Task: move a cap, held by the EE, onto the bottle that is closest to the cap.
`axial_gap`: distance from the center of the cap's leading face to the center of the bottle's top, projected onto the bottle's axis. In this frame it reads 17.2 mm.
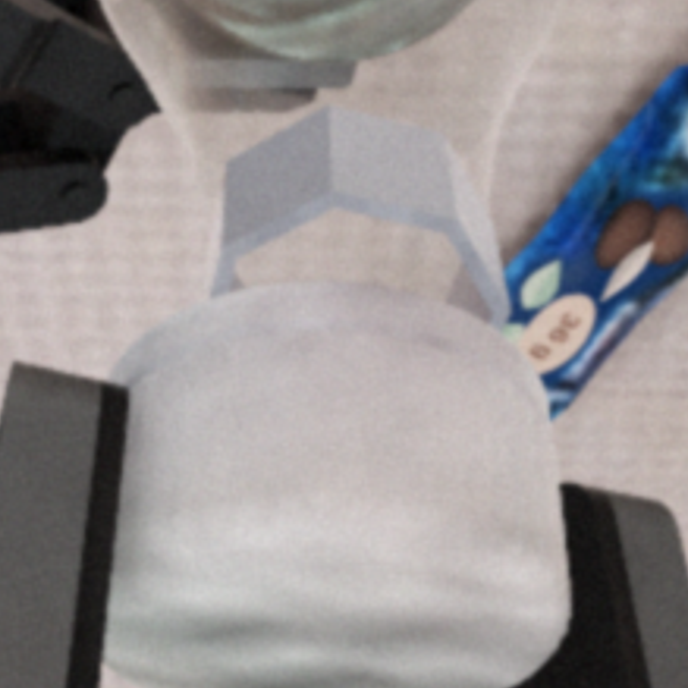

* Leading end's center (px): [326, 431]
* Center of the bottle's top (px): [353, 329]
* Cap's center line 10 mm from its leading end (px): [325, 554]
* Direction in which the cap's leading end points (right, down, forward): [-0.01, -0.87, 0.49]
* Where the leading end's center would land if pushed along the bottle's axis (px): [323, 287]
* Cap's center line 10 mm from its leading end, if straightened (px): [328, 534]
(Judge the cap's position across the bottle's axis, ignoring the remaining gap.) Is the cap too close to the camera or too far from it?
Too close
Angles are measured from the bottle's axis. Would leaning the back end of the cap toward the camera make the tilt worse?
No
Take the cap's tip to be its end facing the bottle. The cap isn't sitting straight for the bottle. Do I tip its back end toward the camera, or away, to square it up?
Toward
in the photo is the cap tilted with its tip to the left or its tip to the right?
right
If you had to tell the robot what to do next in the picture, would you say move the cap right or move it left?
I'd say move it right.
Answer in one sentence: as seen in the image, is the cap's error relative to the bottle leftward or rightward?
Its error is leftward.
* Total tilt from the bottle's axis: 13°
